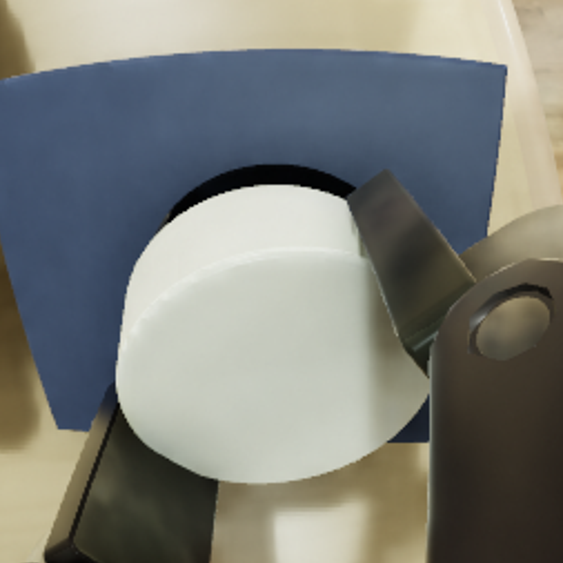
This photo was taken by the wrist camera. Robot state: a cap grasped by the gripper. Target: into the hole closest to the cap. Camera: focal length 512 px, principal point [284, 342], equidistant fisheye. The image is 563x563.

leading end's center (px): [268, 315]
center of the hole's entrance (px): [276, 298]
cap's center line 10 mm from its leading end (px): [277, 358]
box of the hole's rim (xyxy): [144, 163, 412, 403]
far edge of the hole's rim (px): [262, 402]
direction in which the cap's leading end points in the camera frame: [-0.14, -0.66, 0.74]
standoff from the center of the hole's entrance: 0.006 m
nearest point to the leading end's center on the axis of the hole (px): [274, 316]
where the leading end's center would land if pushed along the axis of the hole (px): [271, 296]
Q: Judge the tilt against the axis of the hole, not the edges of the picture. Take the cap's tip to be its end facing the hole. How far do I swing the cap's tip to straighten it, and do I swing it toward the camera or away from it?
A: 7°, away from the camera
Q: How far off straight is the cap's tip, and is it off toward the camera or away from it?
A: 7°, toward the camera
